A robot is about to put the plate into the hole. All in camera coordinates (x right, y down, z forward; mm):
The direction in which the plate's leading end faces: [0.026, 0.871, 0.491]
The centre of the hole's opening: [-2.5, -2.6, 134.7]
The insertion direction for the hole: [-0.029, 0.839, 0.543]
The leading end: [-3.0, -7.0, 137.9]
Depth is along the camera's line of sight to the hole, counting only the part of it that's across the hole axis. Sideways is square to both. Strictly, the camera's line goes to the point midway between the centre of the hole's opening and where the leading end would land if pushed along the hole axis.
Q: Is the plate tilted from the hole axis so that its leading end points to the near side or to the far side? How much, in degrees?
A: Near side, 4°
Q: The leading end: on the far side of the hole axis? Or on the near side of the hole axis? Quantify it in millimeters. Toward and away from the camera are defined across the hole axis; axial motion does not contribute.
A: Far side, 5 mm
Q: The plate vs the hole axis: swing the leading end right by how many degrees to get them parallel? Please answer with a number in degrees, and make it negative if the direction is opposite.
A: -3
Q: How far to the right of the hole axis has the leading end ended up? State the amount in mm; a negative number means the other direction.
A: -1
